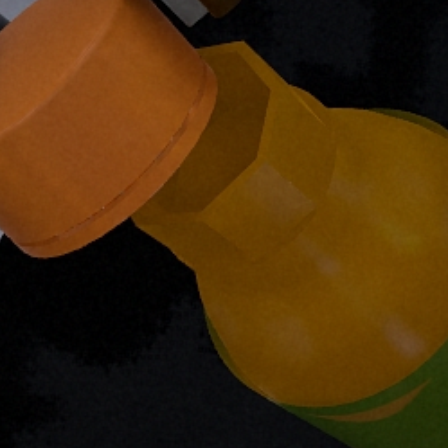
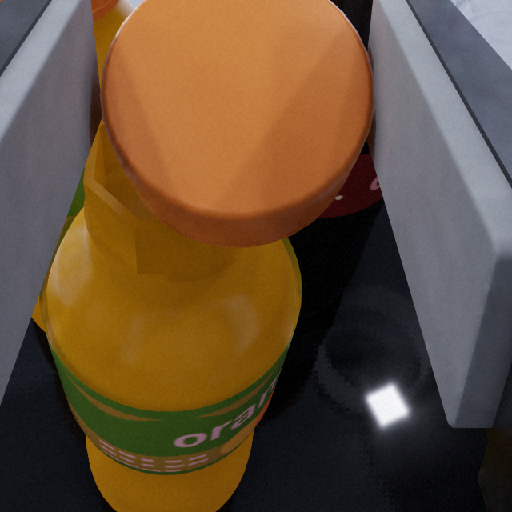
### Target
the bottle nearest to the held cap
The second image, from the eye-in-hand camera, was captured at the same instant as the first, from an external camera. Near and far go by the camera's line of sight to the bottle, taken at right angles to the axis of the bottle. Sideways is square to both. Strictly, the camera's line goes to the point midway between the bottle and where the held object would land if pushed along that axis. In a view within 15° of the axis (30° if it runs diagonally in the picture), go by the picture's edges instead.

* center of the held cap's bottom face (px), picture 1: (116, 159)
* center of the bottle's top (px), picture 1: (189, 133)
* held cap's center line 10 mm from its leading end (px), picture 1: (63, 104)
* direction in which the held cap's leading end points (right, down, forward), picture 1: [0.62, 0.62, 0.48]
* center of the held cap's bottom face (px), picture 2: (237, 132)
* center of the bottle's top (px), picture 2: (176, 153)
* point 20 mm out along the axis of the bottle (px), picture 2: (178, 54)
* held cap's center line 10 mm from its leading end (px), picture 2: (238, 106)
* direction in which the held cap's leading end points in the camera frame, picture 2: [-0.04, 0.29, 0.96]
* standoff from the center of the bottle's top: 5.5 mm
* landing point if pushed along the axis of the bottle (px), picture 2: (234, 156)
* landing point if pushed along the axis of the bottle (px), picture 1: (142, 178)
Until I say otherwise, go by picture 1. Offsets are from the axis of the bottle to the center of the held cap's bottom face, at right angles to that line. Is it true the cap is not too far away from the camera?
No
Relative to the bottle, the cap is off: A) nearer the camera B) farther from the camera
B
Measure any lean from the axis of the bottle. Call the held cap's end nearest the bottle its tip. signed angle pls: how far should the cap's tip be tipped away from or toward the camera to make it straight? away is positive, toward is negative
+19°
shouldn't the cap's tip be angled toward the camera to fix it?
no
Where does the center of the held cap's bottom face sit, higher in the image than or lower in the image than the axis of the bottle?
lower
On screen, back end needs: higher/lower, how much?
Lower, 9°
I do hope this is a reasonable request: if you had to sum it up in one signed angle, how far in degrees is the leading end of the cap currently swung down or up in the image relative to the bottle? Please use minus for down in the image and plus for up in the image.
-9°
